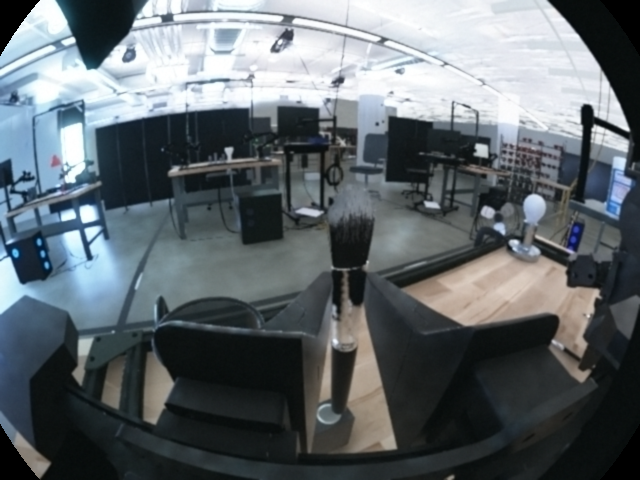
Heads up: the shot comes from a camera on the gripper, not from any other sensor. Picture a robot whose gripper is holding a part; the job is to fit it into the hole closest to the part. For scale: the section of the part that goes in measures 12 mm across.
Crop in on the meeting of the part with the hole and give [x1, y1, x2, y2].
[270, 360, 370, 460]
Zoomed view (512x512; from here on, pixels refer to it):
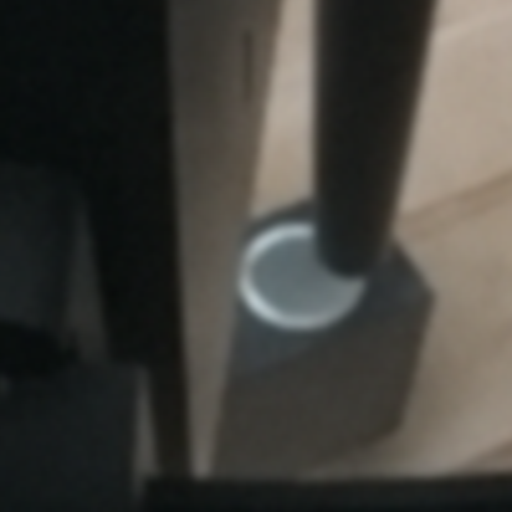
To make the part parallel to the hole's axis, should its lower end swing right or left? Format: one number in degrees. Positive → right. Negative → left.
-1
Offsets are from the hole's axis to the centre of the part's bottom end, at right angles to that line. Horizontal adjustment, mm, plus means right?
-6.2 mm
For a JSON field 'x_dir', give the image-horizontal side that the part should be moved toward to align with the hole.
left
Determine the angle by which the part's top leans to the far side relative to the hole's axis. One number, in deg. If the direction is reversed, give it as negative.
-1
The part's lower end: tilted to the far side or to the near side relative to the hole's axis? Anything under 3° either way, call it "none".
none
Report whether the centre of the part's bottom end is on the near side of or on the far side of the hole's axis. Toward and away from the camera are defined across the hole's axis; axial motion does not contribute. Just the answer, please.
Far side
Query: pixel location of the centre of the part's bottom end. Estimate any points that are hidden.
[349, 262]
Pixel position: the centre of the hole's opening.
[301, 275]
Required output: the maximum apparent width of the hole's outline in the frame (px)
102 px
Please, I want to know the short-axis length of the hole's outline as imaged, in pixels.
83 px
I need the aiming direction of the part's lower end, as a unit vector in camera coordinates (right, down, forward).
[0.00, 0.92, 0.39]
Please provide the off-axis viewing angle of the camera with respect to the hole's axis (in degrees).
28°
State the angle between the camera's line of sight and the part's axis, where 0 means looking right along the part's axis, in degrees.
28°
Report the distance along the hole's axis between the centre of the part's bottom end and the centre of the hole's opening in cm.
0.20 cm
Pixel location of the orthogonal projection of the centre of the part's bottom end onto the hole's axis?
[302, 268]
